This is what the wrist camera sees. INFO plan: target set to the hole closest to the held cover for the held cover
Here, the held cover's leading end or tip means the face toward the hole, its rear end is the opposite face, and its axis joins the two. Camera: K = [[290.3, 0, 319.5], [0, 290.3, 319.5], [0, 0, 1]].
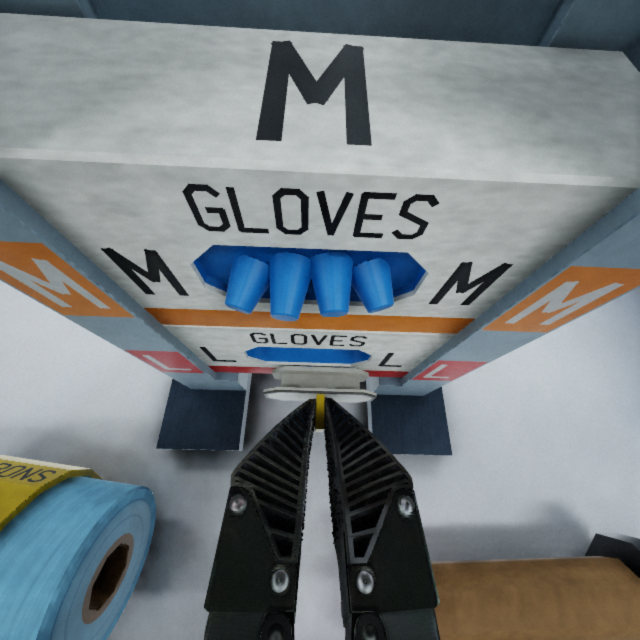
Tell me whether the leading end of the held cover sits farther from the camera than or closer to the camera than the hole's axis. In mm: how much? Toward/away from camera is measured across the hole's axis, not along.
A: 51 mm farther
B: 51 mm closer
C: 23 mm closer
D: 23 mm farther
D

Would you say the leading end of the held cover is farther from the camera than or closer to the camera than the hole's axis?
Farther

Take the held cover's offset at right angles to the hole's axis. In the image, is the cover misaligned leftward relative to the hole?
No

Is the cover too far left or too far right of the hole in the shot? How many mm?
Right, 6 mm

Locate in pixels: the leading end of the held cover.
(320, 373)

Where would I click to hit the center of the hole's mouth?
(308, 357)

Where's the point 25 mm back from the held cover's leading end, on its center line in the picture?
(319, 422)

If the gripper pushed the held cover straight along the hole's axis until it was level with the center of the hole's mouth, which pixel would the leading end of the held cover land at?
(320, 370)

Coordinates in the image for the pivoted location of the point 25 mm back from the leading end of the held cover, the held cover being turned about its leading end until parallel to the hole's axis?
(319, 422)
